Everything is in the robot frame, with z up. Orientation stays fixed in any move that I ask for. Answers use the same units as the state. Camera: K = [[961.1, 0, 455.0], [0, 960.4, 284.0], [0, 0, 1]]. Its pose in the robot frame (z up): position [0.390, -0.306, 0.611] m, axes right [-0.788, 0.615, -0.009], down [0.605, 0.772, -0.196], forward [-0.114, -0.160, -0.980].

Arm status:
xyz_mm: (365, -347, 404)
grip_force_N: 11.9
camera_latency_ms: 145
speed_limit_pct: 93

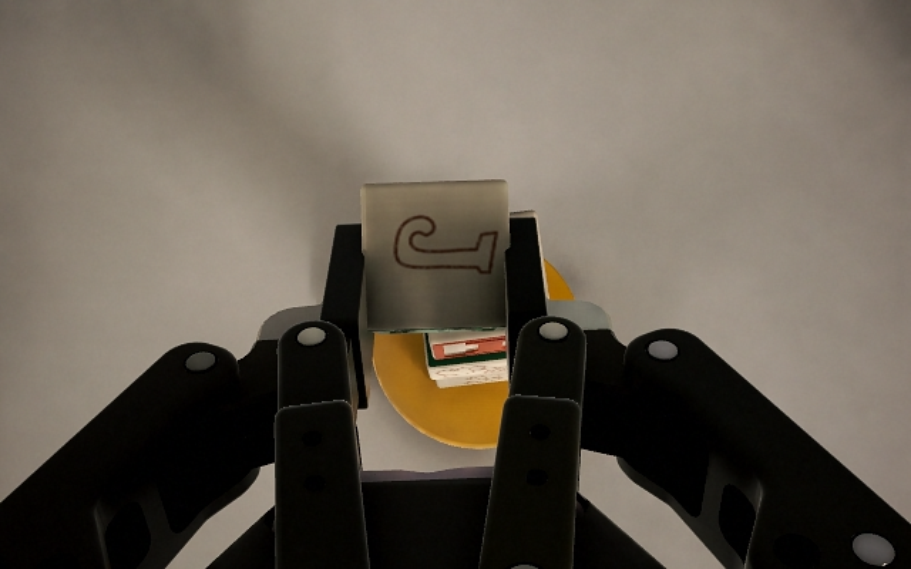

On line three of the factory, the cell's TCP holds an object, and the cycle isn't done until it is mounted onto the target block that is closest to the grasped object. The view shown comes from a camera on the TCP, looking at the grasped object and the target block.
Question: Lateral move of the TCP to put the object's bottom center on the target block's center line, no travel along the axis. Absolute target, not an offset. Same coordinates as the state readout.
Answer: (357, -340, 404)
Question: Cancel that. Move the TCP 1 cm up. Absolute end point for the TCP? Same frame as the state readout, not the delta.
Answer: (365, -347, 414)
